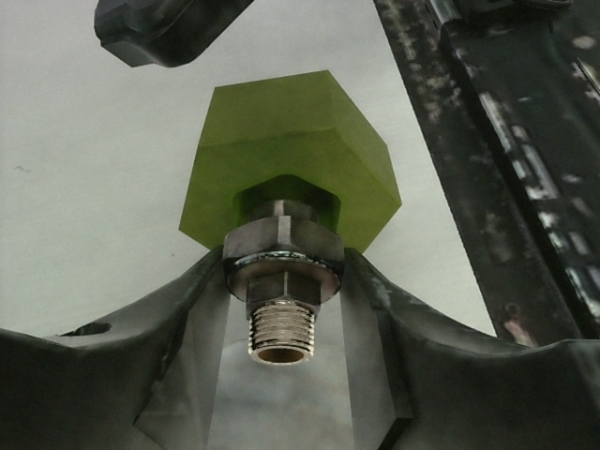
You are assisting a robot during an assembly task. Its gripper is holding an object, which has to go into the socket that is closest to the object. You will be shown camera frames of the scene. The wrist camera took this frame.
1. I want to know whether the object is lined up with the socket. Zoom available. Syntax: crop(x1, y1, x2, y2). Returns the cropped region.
crop(130, 90, 420, 380)
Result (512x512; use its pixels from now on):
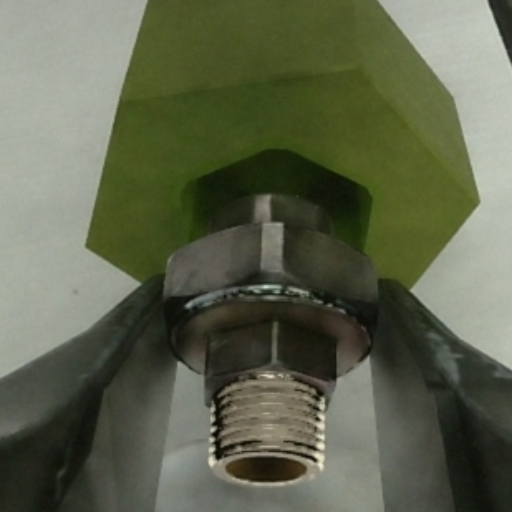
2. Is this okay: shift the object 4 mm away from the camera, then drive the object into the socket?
Not yet. Swing the object's tail end 6.2° towards the camera, pivoting on its leading end. Then make that move, and slide it straight in.
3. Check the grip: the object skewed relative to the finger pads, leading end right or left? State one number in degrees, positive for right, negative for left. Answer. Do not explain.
0.3
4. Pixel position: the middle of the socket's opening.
[276, 227]
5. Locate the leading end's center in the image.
[273, 229]
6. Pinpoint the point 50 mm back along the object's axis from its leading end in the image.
[266, 461]
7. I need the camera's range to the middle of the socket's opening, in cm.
15.4 cm
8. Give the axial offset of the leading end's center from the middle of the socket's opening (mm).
4 mm
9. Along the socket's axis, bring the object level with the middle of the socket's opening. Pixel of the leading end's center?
[274, 214]
